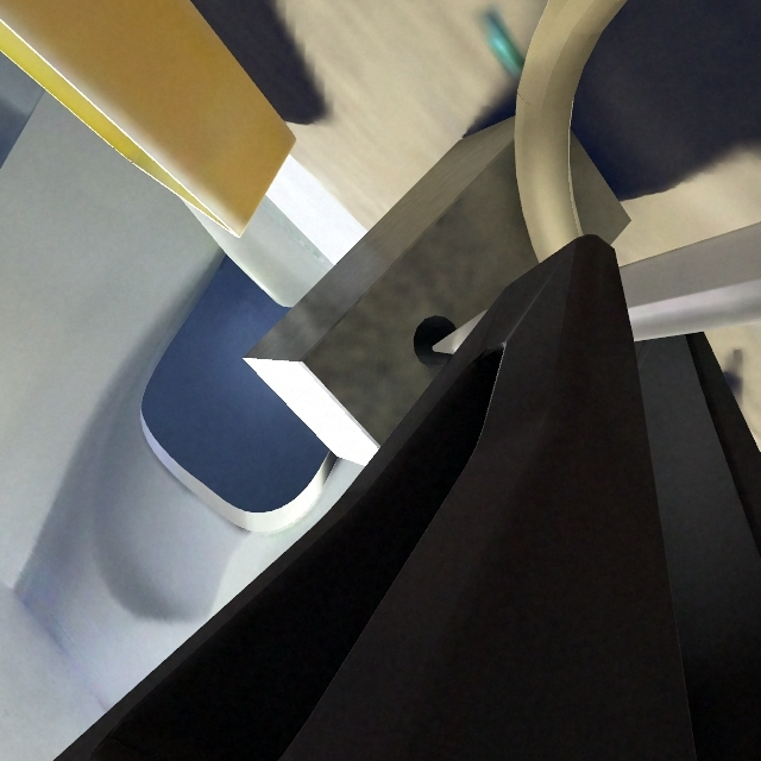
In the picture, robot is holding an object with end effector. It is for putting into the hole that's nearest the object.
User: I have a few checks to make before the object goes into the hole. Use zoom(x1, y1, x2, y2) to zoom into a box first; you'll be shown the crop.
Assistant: zoom(370, 290, 500, 420)
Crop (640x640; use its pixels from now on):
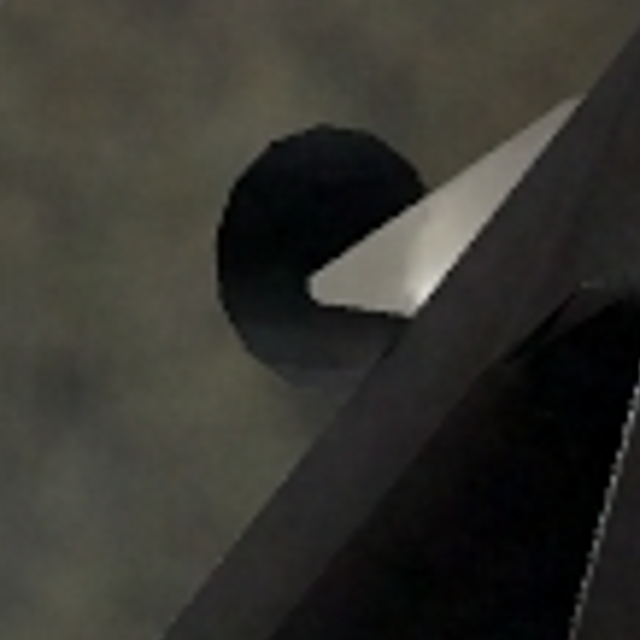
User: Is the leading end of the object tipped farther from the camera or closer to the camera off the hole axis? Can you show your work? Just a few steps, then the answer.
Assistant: Leading end at (323, 287)
10 mm back along its center line: (468, 253)
If it were straight, that would be at (492, 290)
The difference has a component of 23.2 px closer to the camera
At about 28.87 px/mm, that's 23.2 / 28.87 = 0.8 mm
Its tail end leans asin(0.8 / 10) = 5° that way, so its leading end points farther from the camera
Answer: farther
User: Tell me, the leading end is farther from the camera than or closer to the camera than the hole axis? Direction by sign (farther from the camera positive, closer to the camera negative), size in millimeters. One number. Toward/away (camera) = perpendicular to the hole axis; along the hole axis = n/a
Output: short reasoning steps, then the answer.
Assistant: Leading end at (323, 287), hole at (331, 258)
Gap along the axis ≈ 2.9 mm
Pushed straight in, it lands at (278, 286)
Its miss has a component of 52.5 px closer to the camera
Scale that way ≈ 26.66 px/mm
Offset = 52.5 / 26.66 = 2.0 mm
Answer: -2.0
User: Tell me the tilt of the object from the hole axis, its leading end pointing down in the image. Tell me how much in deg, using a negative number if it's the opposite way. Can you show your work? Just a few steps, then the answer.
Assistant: Leading end at (323, 287)
10 mm back along its center line: (468, 253)
If it were straight, that would be at (492, 290)
The difference has a component of 36.6 px up in the image
At about 33.95 px/mm, that's 36.6 / 33.95 = 1.1 mm
Its tail end leans asin(1.1 / 10) = 6° that way, so its leading end points down in the image
Answer: 6
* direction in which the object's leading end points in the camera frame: [-0.36, 0.06, 0.93]
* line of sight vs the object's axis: 26 degrees
